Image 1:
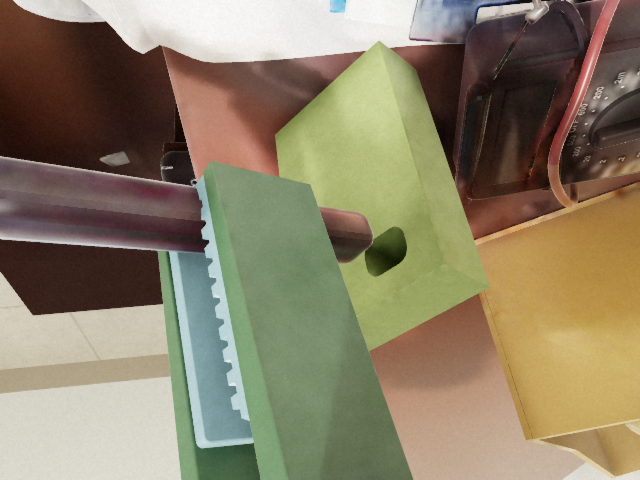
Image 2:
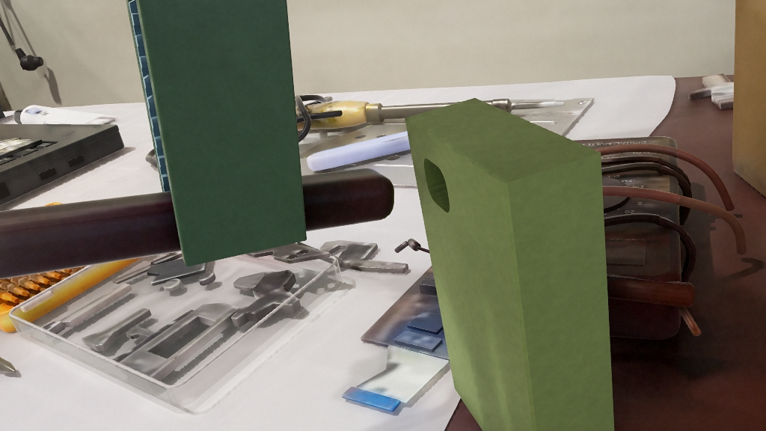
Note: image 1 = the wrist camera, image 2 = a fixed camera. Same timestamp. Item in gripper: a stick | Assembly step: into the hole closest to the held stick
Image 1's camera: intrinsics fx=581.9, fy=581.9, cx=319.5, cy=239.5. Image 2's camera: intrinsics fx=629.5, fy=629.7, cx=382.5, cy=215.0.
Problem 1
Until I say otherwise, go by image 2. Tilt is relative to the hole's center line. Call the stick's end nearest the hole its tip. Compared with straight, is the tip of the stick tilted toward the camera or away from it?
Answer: The tip is tilted 12° away from the camera.
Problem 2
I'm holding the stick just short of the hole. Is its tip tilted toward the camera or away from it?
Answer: Away from the camera.
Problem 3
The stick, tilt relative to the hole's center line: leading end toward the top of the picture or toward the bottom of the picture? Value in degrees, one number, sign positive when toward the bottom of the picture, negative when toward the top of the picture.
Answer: 8
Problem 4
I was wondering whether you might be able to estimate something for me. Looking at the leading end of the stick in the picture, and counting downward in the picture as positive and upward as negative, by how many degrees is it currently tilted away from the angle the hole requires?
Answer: +8°
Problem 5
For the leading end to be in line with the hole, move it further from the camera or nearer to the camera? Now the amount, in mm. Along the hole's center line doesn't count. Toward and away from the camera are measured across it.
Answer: nearer, 0.7 mm
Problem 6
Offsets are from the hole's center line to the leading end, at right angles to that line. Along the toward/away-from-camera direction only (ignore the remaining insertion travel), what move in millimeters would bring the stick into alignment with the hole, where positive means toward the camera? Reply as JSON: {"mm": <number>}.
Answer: {"mm": 0.7}
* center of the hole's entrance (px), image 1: [385, 251]
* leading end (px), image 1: [359, 239]
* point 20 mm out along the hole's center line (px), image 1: [331, 225]
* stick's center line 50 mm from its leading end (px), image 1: [175, 218]
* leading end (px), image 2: [387, 191]
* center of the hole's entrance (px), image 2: [436, 185]
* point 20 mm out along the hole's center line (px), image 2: [356, 210]
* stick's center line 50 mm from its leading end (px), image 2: [163, 222]
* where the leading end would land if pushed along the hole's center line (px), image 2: [433, 177]
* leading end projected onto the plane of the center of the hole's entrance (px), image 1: [390, 253]
